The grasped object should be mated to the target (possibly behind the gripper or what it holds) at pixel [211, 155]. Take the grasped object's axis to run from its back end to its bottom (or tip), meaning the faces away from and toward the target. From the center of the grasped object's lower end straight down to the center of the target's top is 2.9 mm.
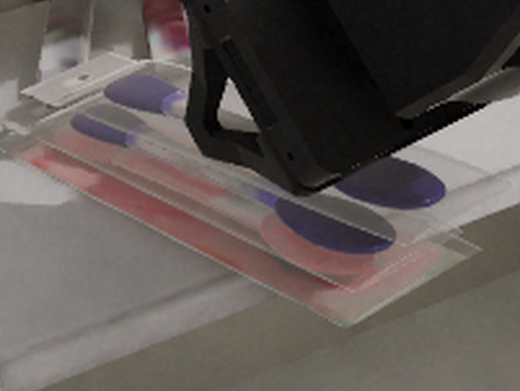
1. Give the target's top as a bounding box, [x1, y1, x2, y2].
[68, 97, 381, 229]
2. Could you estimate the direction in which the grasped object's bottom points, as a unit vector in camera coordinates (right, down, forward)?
[0.22, 0.92, 0.34]
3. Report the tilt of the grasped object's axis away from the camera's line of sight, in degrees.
64 degrees
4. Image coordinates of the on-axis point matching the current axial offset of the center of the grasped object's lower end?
(209, 148)
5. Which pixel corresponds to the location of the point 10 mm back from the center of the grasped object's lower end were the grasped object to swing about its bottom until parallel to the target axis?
(223, 109)
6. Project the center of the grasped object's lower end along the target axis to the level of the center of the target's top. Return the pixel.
(228, 143)
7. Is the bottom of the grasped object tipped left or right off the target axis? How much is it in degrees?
Right, 1 degree
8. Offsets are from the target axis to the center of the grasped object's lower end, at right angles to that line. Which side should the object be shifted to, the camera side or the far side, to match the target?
The camera side, 7.7 mm.
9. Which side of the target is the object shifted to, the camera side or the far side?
The far side, 7.7 mm.
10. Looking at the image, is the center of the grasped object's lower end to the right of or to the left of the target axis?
Right
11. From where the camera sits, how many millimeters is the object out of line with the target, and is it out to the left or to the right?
6.4 mm, to the right
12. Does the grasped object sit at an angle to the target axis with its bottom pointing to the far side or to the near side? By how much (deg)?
Near side, 1 degree
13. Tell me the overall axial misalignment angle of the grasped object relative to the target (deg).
1 degree
